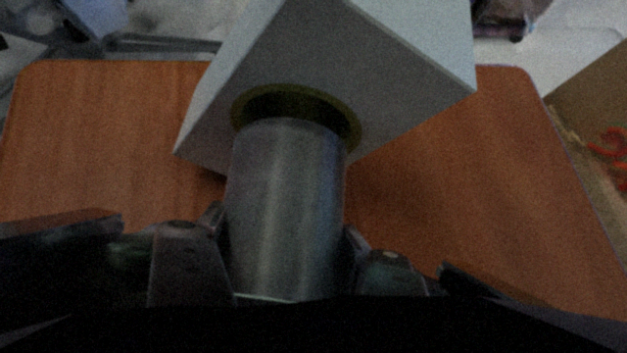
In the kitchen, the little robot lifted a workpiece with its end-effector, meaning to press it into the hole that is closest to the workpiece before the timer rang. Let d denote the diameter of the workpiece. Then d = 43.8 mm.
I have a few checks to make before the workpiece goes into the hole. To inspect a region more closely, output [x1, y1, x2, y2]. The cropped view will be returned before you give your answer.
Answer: [130, 40, 440, 350]
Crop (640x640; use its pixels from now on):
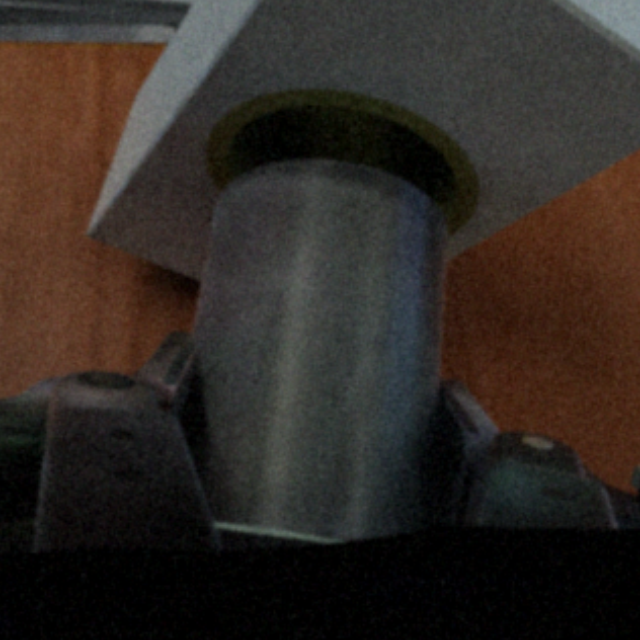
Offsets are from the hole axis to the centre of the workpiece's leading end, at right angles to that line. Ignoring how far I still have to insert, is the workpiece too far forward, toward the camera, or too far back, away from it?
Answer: It's too far back.
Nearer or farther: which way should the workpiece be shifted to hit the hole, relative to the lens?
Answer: Nearer
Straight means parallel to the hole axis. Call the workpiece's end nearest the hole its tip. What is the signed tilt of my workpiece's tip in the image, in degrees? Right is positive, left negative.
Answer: -3°
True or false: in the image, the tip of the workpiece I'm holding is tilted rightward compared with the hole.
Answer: False
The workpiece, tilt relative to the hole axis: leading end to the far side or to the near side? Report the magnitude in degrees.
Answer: 0°
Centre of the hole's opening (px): (341, 184)
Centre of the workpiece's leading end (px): (332, 228)
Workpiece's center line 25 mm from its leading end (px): (317, 349)
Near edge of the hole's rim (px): (356, 109)
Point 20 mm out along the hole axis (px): (324, 274)
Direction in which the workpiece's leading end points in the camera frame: [0.08, -0.88, 0.47]
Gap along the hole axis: 8.6 mm
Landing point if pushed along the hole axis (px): (339, 191)
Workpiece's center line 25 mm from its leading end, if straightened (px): (308, 347)
